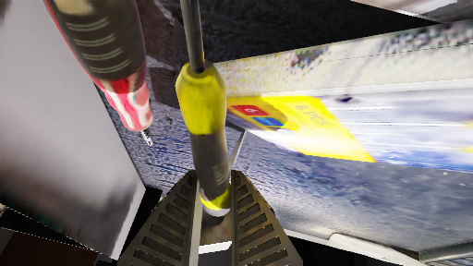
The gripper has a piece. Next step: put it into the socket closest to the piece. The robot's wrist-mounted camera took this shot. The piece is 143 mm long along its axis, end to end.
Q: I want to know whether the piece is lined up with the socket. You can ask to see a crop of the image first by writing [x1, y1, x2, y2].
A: [170, 160, 270, 260]
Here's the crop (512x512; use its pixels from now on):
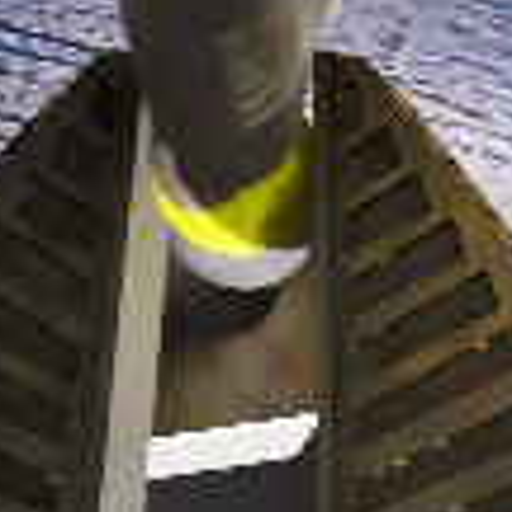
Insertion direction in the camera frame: [-0.11, 0.49, 0.86]
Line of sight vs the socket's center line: 14 degrees
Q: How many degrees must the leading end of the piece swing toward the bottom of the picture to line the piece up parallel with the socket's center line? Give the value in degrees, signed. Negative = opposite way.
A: -1
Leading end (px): (242, 220)
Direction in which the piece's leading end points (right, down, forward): [-0.02, 0.52, 0.86]
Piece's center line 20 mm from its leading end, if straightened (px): (253, 158)
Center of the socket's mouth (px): (202, 259)
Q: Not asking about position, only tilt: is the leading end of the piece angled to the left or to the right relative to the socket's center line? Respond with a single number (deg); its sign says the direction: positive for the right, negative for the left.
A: 5
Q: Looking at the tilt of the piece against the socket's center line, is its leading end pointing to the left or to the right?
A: Right
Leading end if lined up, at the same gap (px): (203, 243)
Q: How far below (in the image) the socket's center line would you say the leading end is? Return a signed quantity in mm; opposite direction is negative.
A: -2.4
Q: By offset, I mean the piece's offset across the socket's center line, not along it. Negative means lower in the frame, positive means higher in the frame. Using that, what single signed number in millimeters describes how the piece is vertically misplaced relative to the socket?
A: +2.4 mm
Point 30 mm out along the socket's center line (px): (211, 170)
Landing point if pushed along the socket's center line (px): (238, 236)
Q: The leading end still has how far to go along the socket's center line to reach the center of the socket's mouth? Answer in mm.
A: Hard to tell from nearly end-on: probably 0 to 14 mm. A side view would settle it.
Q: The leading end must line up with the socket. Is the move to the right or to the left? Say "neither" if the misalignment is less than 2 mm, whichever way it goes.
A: Left
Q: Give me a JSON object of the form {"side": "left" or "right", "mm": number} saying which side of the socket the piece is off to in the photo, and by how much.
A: {"side": "right", "mm": 3.6}
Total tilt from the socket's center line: 5 degrees
